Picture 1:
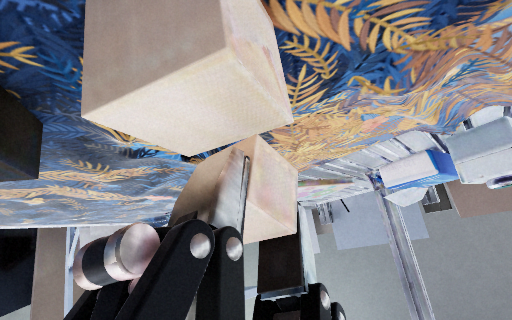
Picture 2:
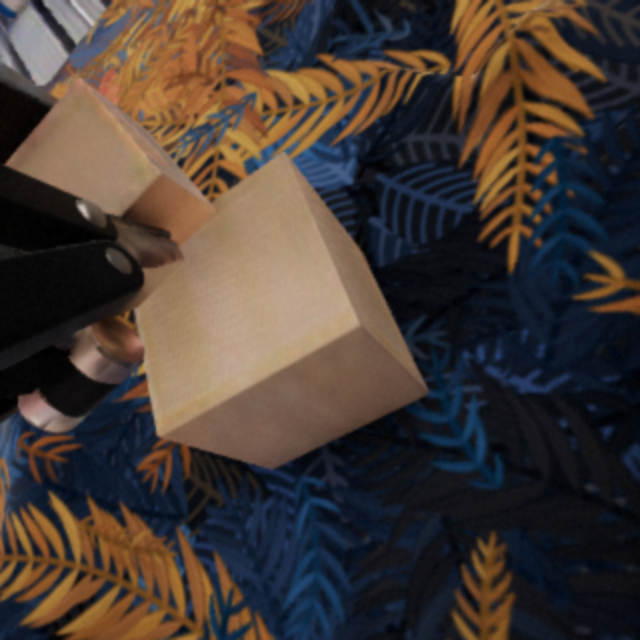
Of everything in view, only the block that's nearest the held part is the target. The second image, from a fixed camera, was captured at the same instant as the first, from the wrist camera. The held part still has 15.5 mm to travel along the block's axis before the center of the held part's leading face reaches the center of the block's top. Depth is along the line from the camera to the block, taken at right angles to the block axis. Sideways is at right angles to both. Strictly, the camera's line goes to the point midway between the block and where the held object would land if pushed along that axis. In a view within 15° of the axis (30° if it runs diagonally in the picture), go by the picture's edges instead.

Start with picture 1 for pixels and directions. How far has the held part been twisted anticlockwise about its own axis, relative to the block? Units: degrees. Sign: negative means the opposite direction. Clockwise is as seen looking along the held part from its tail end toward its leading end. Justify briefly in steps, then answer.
Across its leading end, its midline runs from [229, 145] to [272, 180]
Matched to the block, that would run from [236, 143] to [265, 181]
So it's rolled about 14° anticlockwise
Answer: +14
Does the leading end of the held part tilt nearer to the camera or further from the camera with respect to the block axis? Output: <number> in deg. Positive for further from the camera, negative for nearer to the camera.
+19
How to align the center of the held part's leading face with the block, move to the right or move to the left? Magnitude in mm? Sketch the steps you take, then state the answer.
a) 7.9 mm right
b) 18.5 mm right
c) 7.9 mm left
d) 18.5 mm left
Leading end at [252, 164], block at [201, 120]
Gap along the axis ≈ 15.5 mm
Pushed straight on, it lands at [247, 132]
Its miss has a component of 43.0 px to the right
Scale that way ≈ 2.33 px/mm
Offset = 43.0 / 2.33 = 18.5 mm
Answer: d
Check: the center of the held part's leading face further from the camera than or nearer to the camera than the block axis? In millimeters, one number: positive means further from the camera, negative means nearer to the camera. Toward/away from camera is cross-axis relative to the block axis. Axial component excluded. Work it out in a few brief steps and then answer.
Picture 1: leading end at [252, 164], block at [201, 120]
Picture 2: leading end at [143, 211], block at [222, 288]
Let g be the gap along the axis, d the offset away from picture 1's camera, and s the offset to the right in picture 1
s ≈ 18.5 mm
In picture 1 it looks 20.9 mm out along the axis: 0.89 g + 0.45 d - 0.04 s = 20.9
In picture 2 it looks -4.4 mm across the axis (down is positive): -0.84 d + 0.55 s = -4.4
Solving: g = 15.5 mm, d = 17.4 mm
Answer: +17.4
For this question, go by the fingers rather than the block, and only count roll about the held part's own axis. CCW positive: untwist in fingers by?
-2°
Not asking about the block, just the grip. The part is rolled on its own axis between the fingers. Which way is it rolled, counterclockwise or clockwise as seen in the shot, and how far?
Counterclockwise, 2°
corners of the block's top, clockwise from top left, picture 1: [78, 117], [227, 47], [294, 122], [188, 157]
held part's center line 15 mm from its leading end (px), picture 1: [247, 193]
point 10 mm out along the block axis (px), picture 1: [204, 143]
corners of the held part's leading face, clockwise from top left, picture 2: [149, 131], [217, 210], [138, 290], [75, 211]
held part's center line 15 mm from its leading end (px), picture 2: [111, 195]
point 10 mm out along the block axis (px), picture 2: [199, 271]
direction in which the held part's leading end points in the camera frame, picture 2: [0.27, -0.01, 0.96]
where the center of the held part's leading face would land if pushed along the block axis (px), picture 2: [181, 239]
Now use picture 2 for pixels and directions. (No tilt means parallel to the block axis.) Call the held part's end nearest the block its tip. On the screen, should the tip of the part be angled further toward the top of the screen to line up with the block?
No
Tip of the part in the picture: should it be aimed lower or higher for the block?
lower
